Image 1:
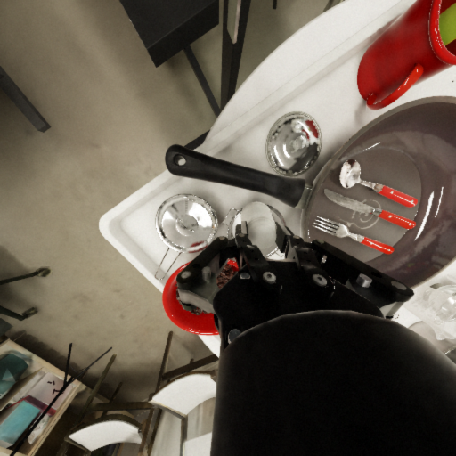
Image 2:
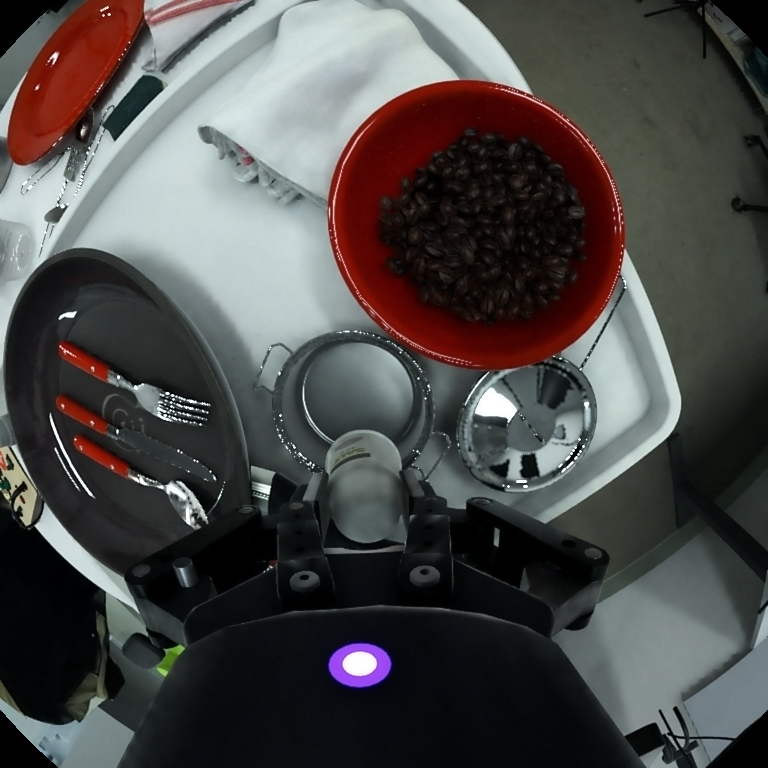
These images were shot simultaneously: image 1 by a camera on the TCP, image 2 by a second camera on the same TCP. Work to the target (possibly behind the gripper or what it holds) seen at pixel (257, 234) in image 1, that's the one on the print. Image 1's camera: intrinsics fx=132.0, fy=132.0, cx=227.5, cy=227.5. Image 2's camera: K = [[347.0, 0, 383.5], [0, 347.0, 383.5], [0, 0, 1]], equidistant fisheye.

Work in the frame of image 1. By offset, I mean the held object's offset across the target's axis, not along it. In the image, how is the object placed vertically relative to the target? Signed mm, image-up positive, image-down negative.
+31.1 mm
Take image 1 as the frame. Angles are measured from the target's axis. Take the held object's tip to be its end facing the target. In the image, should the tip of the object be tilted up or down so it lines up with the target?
down
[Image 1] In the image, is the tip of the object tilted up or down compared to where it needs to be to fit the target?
up
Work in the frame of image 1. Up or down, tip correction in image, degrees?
Down 10°
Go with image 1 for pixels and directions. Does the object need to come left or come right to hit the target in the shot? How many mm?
Right, 6.7 mm
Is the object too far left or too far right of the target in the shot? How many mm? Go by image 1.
Left, 6.7 mm
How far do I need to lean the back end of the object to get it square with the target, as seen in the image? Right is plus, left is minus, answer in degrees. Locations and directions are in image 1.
8°
